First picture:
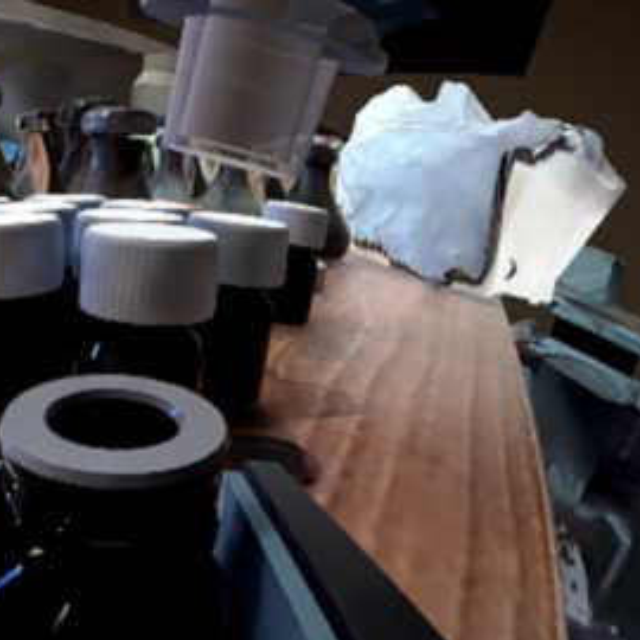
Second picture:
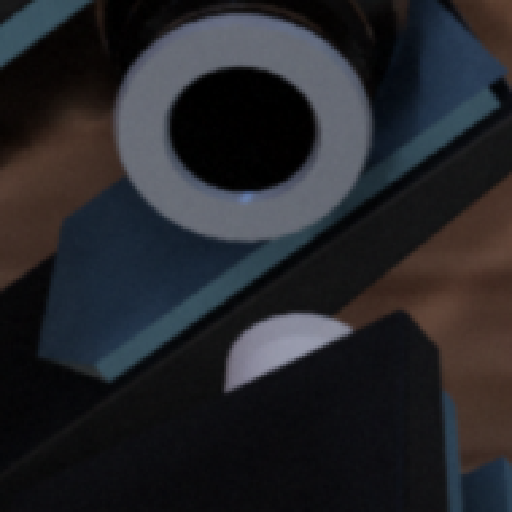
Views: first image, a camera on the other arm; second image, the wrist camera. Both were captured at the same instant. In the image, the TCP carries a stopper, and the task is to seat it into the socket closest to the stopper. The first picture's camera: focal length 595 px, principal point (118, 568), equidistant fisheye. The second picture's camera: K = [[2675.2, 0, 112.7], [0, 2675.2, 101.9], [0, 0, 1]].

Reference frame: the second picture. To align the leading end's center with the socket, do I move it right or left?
left

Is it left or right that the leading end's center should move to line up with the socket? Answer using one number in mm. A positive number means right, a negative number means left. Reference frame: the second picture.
-4.9

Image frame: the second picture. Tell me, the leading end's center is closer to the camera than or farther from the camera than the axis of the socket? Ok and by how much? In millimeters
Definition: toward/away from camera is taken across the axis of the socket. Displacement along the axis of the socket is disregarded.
5.5 mm farther

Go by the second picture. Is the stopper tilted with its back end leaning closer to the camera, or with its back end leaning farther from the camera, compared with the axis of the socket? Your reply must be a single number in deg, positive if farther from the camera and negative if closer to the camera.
9

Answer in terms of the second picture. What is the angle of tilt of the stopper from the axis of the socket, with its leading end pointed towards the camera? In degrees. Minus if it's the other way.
9
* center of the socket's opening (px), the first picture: (114, 416)
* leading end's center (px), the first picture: (230, 161)
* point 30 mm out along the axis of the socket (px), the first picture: (133, 36)
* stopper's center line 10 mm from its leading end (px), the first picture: (263, 36)
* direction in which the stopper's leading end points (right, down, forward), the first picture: [-0.18, 0.70, 0.69]
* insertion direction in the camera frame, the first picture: [-0.05, 0.76, 0.65]
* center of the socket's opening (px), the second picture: (241, 135)
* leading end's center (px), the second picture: (300, 366)
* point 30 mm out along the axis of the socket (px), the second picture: (226, 372)
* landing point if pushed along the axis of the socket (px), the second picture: (304, 201)
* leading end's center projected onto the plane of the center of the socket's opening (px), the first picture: (201, 418)

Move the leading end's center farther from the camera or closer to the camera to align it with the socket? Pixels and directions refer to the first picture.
closer

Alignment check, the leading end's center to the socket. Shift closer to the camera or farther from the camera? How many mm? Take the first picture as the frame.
1.2 mm closer
